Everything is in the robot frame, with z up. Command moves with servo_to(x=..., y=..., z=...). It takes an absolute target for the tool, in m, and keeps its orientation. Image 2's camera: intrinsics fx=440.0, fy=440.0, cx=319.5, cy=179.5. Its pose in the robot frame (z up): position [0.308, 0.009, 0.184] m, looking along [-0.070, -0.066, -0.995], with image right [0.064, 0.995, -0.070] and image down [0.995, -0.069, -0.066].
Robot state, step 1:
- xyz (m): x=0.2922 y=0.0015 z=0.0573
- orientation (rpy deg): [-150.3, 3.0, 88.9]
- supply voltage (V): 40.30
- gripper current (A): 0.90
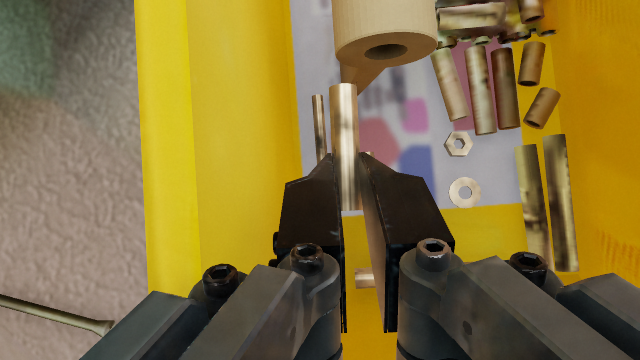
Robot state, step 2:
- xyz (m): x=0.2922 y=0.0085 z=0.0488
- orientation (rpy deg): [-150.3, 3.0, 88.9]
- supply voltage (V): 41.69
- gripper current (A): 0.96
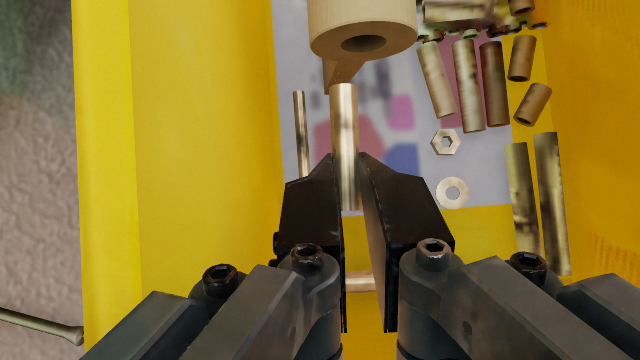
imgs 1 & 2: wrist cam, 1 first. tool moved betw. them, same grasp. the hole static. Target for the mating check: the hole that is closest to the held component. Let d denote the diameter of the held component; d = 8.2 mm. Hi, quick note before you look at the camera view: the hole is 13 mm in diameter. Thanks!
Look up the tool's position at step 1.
x=0.2922 y=0.0015 z=0.0573
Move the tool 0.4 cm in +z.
servo_to(x=0.2922, y=0.0085, z=0.0528)
